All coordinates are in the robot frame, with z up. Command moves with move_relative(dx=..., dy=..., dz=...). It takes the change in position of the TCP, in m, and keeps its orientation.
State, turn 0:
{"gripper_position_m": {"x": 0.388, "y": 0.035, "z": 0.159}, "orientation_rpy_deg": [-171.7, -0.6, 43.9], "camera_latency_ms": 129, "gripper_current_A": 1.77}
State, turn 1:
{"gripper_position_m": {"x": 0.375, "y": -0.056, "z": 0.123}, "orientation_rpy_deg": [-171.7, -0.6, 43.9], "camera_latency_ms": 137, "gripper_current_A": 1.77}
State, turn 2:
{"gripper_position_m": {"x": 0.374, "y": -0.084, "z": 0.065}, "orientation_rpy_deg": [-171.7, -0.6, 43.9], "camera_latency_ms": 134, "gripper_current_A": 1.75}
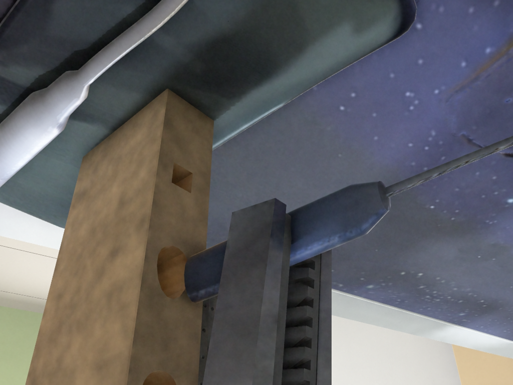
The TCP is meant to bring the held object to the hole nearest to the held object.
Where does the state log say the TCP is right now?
{"x": 0.374, "y": -0.084, "z": 0.065}
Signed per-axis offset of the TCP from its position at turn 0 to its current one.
{"x": -0.014, "y": -0.119, "z": -0.094}
